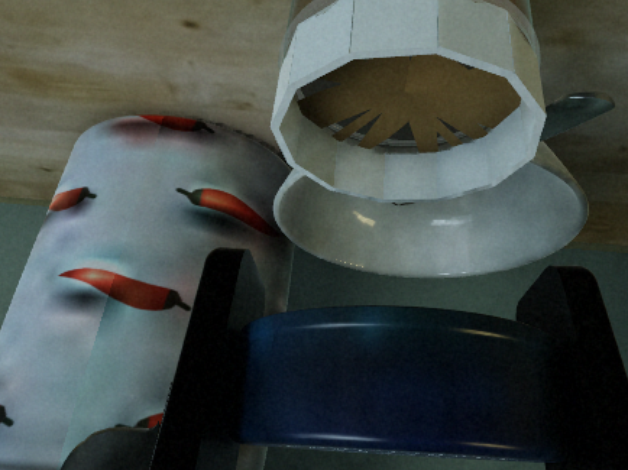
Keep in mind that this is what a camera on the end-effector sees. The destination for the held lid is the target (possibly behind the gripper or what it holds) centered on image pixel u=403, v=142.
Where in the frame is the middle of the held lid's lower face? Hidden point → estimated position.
(393, 345)
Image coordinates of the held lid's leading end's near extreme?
(392, 304)
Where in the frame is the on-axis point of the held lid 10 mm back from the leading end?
(392, 409)
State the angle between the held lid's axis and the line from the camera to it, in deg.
79.0
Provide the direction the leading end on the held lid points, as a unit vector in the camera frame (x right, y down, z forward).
[0.05, -0.88, 0.48]
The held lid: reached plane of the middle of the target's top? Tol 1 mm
No
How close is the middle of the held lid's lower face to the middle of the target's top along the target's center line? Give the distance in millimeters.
30.5 mm
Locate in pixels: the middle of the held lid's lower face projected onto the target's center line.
(401, 320)
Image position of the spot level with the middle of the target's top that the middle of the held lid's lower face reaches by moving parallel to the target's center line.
(396, 189)
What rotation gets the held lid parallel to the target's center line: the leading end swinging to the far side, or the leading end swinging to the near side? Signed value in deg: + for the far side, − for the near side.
0.9
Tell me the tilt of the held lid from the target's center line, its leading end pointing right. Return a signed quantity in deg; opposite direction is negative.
-1.0
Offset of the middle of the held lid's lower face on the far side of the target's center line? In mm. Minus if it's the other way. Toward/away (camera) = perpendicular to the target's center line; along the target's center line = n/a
16.8
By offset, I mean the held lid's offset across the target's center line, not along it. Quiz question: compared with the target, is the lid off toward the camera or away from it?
Away from it
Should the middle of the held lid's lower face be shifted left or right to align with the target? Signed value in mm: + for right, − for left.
1.2
